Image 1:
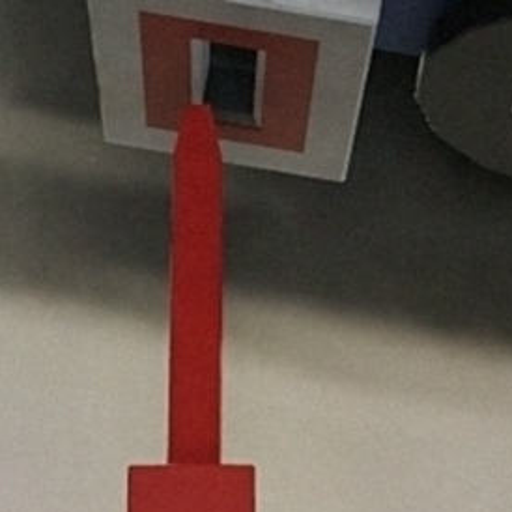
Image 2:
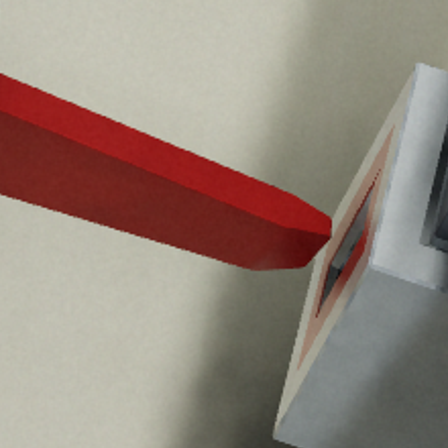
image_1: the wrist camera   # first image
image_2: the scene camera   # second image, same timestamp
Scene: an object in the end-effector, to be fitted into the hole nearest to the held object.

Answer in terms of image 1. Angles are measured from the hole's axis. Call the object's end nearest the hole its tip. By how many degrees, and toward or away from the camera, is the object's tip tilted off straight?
11.8 degrees, away from the camera.
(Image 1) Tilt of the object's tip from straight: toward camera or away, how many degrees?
Away, 11.8°
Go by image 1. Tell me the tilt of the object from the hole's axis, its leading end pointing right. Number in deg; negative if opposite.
-8.9
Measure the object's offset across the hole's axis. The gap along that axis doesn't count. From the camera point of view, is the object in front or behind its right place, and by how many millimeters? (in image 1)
Behind, 3.8 mm
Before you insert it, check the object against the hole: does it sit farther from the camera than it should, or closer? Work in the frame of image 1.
Farther
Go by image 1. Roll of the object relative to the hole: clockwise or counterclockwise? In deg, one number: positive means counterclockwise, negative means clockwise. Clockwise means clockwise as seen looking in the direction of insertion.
2.8
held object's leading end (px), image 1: [198, 123]
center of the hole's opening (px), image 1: [226, 84]
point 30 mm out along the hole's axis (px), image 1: [161, 439]
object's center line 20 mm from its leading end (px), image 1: [197, 338]
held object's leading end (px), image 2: [317, 244]
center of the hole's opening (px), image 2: [346, 248]
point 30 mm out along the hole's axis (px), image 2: [18, 137]
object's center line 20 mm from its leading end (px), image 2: [109, 181]
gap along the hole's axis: 2.0 mm
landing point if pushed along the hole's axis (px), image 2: [340, 251]
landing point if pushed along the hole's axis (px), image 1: [203, 99]
